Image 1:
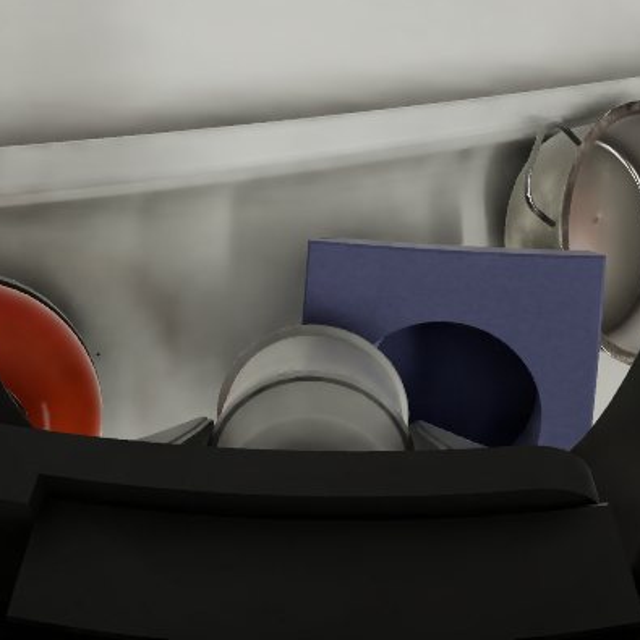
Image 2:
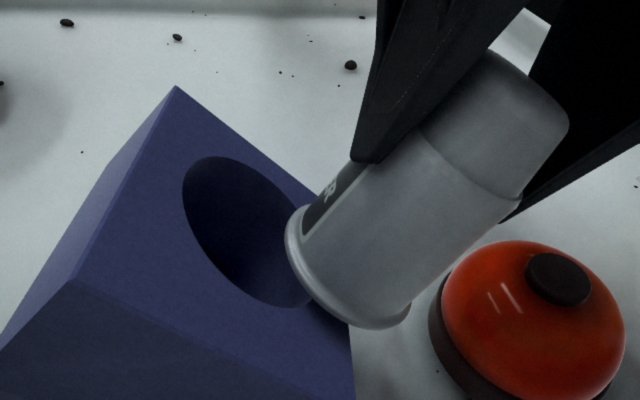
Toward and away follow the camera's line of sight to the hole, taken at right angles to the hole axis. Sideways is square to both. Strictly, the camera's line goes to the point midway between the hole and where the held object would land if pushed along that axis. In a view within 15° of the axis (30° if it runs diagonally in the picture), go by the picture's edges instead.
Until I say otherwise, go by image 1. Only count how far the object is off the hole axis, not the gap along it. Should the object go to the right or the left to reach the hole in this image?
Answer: The right
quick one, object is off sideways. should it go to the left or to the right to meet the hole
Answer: to the right
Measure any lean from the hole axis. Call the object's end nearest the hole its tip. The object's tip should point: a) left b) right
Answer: b
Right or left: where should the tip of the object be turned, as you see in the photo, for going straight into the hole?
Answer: right
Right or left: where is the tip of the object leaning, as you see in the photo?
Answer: left
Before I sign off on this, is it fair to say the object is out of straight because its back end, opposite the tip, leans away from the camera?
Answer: No
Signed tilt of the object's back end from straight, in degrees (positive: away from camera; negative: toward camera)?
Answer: -8.5°
